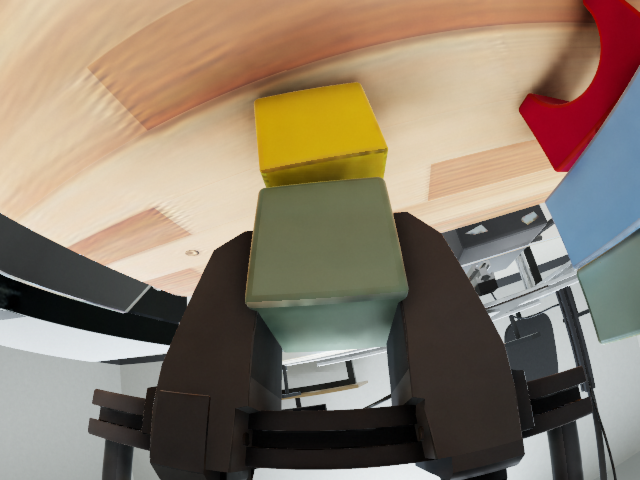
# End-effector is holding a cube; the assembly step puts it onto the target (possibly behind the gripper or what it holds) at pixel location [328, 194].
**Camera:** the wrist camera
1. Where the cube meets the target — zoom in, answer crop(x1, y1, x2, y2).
crop(130, 110, 440, 420)
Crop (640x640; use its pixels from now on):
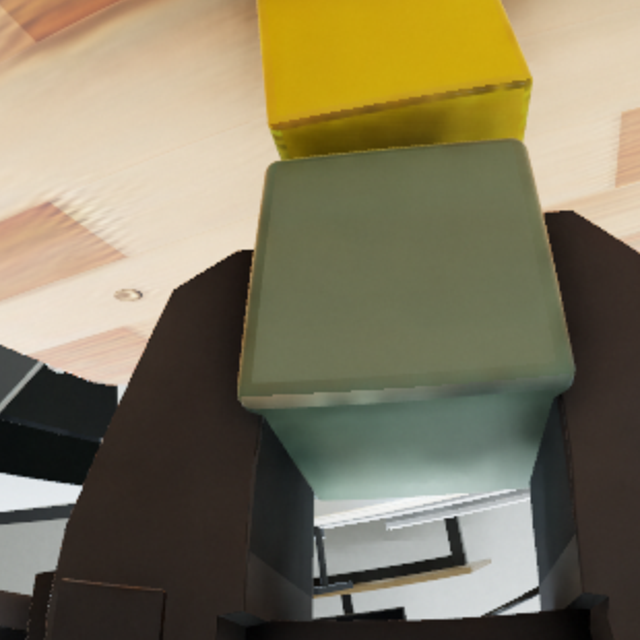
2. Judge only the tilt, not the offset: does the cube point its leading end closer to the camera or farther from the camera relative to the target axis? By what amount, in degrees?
12.7 degrees farther
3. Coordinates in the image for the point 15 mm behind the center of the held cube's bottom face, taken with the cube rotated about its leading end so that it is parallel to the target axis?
(431, 344)
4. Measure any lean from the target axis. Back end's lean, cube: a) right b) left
b
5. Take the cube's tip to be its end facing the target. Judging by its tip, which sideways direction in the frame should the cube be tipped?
Left
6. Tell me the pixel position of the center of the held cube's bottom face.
(407, 230)
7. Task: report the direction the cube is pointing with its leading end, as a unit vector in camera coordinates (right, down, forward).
[-0.02, -0.80, 0.60]
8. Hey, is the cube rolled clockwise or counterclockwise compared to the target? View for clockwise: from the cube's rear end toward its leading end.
Counterclockwise
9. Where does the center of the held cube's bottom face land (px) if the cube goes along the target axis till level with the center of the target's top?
(397, 188)
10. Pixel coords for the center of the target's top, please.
(410, 174)
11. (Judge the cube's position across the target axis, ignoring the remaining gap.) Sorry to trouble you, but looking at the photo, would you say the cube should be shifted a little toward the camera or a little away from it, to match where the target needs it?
toward
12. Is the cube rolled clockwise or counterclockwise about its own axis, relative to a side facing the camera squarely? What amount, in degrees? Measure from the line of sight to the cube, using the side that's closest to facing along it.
4.3 degrees counterclockwise
